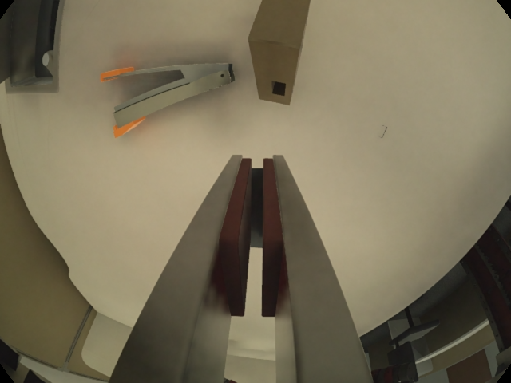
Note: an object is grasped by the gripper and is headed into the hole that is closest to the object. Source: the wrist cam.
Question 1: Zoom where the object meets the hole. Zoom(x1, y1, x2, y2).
zoom(120, 0, 400, 280)
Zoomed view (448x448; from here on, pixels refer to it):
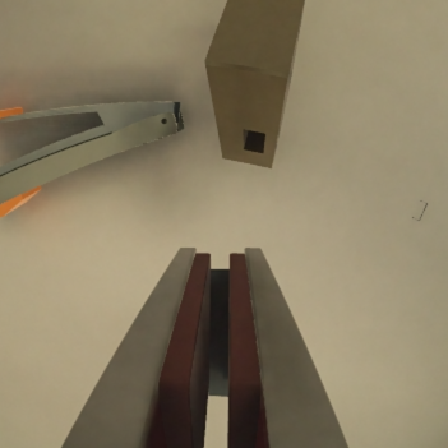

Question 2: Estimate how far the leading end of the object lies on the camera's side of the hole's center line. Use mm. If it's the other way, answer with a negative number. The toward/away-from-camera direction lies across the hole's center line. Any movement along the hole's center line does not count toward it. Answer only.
+4.7

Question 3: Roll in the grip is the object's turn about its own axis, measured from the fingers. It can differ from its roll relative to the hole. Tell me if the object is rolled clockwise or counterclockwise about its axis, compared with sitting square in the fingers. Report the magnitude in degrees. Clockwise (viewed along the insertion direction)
counterclockwise, 7°

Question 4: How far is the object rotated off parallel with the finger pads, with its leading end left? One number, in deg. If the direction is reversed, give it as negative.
0

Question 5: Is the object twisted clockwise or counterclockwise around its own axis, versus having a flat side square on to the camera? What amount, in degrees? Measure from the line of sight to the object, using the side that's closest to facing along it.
counterclockwise, 8°

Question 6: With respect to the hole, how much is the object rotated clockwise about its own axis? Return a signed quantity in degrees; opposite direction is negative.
-4
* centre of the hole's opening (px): (253, 142)
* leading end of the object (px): (222, 270)
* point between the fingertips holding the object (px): (220, 303)
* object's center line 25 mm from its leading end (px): (221, 384)
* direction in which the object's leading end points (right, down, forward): [0.01, -1.00, -0.06]
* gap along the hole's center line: 32.7 mm
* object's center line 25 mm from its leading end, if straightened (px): (195, 382)
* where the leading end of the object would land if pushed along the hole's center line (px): (256, 133)
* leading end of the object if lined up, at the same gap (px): (222, 271)
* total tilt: 13°
